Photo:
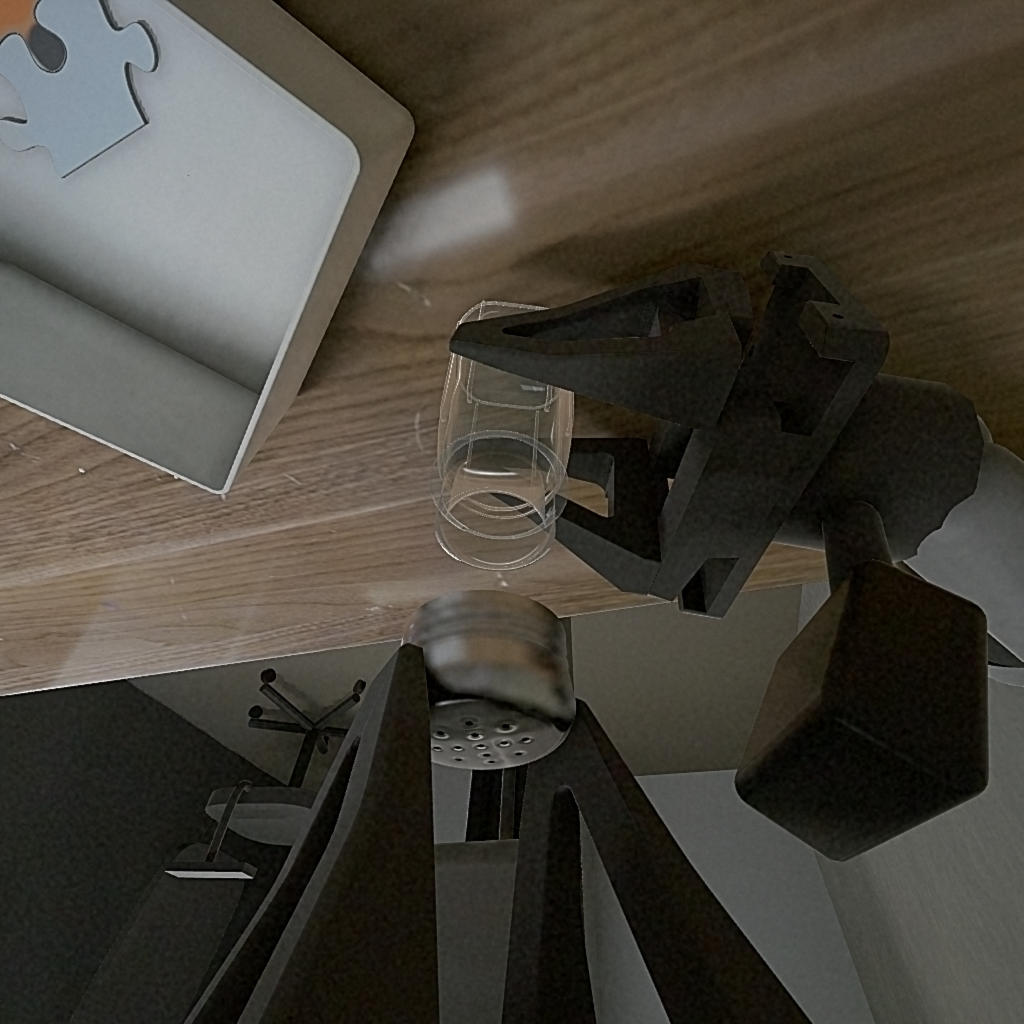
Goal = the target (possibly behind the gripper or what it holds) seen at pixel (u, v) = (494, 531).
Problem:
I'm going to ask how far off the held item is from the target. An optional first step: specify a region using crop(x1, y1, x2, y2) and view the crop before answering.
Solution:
crop(320, 370, 800, 850)
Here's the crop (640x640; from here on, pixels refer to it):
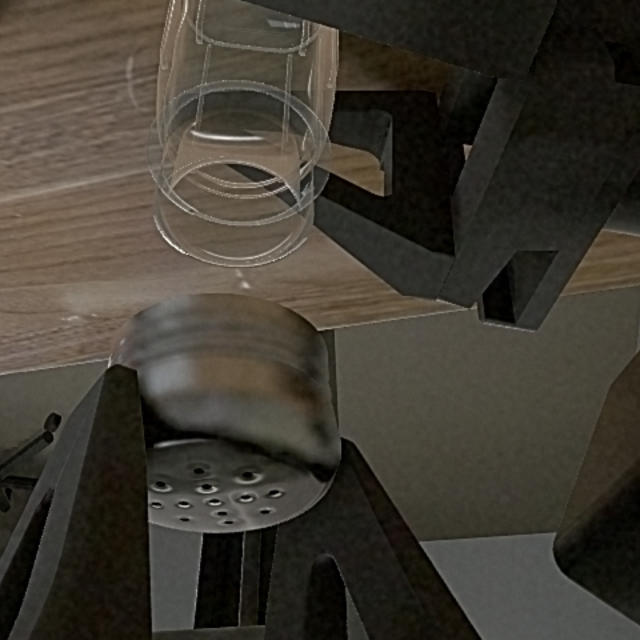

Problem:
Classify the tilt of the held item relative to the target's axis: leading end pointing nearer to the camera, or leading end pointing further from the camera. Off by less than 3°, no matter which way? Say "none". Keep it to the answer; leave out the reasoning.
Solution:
none

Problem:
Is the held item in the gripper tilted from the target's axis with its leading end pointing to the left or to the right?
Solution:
left

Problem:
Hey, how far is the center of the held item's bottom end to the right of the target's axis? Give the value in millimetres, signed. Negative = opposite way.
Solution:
0.3

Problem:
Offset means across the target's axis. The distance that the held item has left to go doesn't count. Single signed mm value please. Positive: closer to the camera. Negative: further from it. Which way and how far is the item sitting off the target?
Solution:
-1.8

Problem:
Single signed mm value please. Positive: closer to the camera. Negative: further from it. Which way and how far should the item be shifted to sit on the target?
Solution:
1.8

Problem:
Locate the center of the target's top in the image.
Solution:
(232, 215)

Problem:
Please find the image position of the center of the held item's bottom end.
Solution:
(219, 360)

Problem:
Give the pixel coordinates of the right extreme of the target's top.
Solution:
(314, 223)

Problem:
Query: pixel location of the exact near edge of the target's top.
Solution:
(239, 152)

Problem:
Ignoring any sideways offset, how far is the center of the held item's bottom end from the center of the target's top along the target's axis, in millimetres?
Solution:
30.1 mm

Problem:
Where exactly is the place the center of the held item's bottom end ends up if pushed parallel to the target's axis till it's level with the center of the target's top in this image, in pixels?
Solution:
(233, 222)
